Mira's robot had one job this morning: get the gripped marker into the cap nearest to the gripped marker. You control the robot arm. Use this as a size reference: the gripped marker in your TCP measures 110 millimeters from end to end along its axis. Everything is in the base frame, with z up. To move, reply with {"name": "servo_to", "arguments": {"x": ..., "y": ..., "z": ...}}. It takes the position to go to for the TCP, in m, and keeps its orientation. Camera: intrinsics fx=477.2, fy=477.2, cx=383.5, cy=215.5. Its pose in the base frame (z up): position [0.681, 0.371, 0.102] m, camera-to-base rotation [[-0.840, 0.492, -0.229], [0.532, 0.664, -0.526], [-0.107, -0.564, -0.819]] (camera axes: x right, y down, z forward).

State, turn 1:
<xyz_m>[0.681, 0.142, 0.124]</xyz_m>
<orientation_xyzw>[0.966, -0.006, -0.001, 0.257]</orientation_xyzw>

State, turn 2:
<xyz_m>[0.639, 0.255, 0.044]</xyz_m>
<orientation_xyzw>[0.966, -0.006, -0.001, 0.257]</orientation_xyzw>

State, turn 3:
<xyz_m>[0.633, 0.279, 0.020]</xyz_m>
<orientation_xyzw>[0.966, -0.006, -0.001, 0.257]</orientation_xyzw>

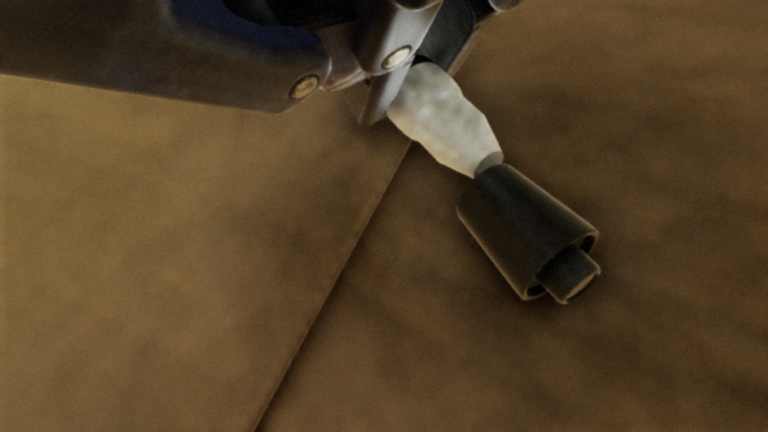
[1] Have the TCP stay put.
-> {"name": "servo_to", "arguments": {"x": 0.633, "y": 0.279, "z": 0.020}}
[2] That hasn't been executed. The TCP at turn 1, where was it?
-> [0.681, 0.142, 0.124]
